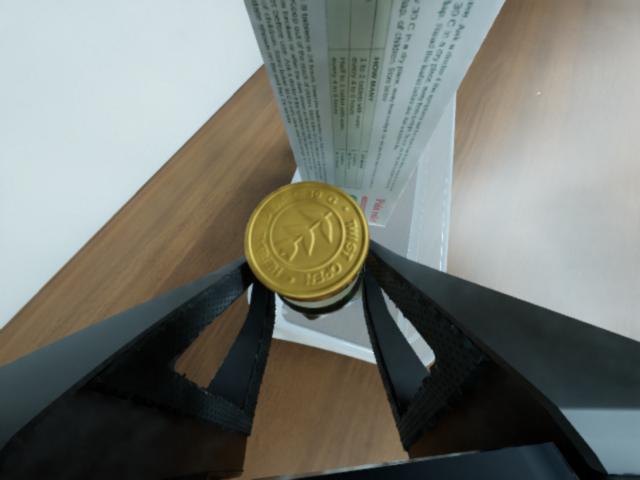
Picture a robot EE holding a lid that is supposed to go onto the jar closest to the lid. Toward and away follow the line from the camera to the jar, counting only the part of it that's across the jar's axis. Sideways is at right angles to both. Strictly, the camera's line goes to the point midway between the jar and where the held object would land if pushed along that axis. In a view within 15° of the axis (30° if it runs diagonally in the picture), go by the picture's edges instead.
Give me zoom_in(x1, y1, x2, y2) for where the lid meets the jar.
zoom_in(240, 140, 420, 320)
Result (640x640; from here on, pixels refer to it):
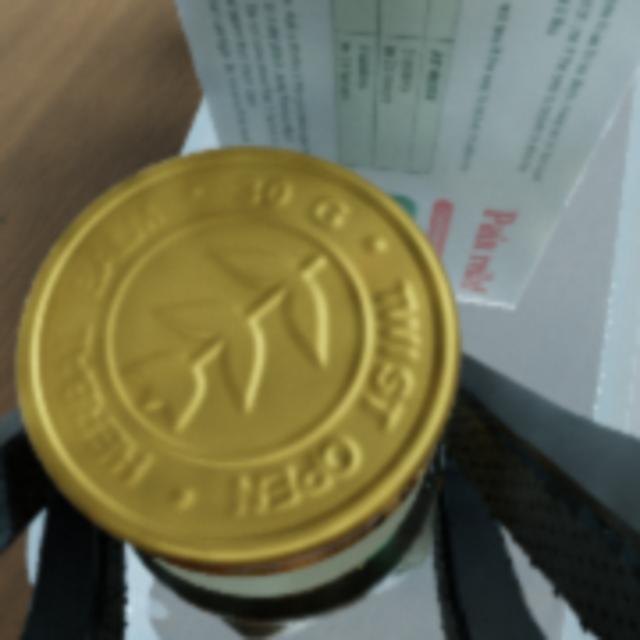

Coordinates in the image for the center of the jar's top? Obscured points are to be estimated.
(261, 419)

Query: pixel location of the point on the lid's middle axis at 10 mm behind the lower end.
(234, 330)

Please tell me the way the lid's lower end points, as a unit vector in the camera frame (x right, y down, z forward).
[0.06, 0.34, 0.94]

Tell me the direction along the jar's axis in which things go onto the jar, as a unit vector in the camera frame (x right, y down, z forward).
[0.09, 0.37, 0.92]

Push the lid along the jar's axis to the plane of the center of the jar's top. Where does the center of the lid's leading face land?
(253, 384)

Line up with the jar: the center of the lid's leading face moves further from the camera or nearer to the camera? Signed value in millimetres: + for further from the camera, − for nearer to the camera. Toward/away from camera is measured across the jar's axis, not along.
-4.0

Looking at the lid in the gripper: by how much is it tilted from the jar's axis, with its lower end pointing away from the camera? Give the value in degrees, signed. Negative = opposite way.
3.0

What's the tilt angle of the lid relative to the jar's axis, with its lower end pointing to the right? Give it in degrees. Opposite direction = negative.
-1.1

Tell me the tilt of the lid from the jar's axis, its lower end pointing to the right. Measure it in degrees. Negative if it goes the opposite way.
-1.1
